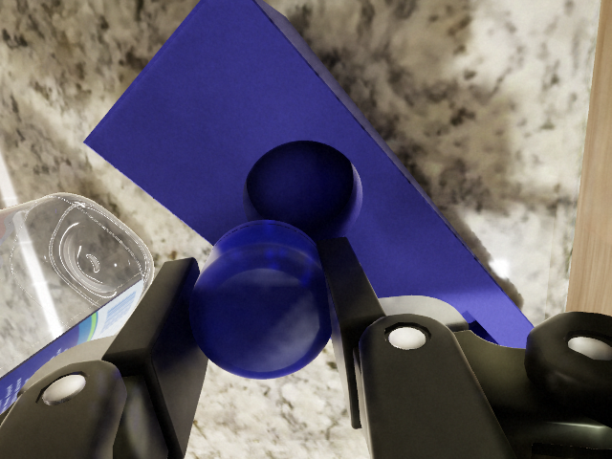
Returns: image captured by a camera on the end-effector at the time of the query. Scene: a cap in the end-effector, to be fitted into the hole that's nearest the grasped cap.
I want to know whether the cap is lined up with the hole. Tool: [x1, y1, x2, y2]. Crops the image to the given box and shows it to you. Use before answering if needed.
[50, 10, 410, 370]
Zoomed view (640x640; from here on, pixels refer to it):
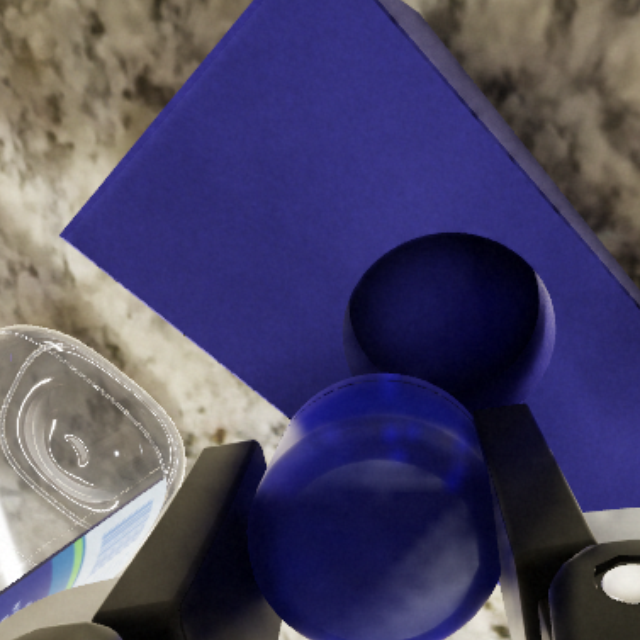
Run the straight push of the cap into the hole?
Not yet. Swing the cap's back end 11° further from the camera, pivoting on its leading end. Shift the cap 10.5 mm to the right and 15.5 mm nearer to the camera. Then guide it straight in.
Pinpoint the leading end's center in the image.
[384, 476]
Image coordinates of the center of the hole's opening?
[450, 338]
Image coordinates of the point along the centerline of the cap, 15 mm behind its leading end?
[380, 524]
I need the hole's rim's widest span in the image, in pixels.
213
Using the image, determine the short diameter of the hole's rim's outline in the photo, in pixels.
197
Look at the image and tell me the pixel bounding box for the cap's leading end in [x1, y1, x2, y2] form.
[275, 372, 490, 571]
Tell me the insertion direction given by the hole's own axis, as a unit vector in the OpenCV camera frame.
[-0.07, -0.45, 0.89]
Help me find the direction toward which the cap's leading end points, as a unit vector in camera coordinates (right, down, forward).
[-0.07, -0.26, 0.96]
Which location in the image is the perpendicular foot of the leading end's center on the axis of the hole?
[456, 374]
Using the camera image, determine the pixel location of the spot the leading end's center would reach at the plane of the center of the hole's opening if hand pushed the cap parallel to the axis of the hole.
[386, 432]
